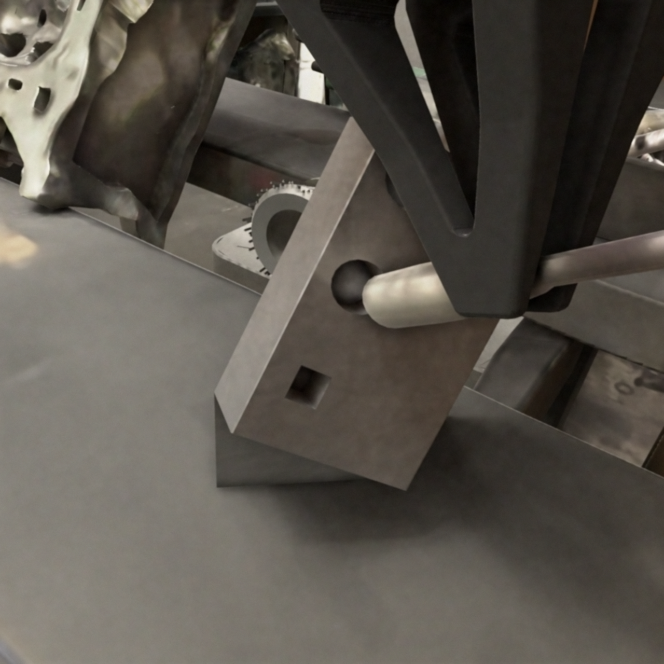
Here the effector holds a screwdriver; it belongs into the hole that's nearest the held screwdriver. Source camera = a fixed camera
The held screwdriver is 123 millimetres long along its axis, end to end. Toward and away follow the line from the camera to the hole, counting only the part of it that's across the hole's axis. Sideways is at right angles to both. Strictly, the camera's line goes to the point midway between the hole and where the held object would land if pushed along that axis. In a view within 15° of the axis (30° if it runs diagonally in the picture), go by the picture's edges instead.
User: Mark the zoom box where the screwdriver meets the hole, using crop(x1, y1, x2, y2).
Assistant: crop(280, 210, 460, 390)
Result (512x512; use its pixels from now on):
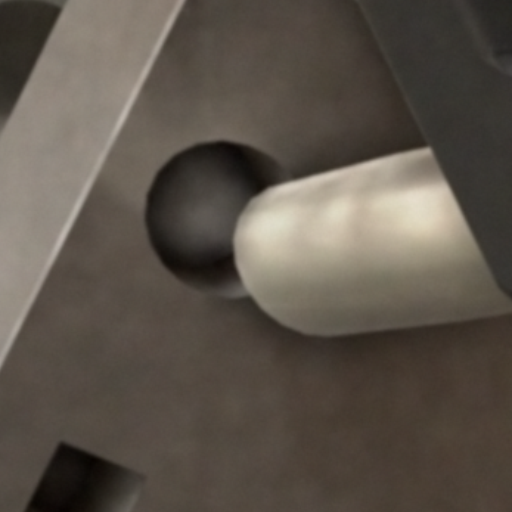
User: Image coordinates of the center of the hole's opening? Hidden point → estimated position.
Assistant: [227, 220]
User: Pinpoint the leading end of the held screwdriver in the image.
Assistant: [305, 261]
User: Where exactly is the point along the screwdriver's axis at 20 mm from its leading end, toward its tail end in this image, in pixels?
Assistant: [451, 233]
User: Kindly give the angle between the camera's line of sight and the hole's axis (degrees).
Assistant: 25.8°
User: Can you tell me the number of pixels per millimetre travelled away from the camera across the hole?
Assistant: 10.5
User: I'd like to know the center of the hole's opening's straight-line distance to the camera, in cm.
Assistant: 14.6 cm
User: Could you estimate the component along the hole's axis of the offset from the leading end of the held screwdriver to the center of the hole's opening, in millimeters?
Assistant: 4 mm
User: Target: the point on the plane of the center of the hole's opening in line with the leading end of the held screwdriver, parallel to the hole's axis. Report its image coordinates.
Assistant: [288, 250]
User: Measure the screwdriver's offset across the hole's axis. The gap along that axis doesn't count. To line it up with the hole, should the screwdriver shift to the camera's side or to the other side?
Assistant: the camera's side
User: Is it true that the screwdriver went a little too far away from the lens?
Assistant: Yes
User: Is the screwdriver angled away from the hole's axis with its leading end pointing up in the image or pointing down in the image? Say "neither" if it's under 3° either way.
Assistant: down
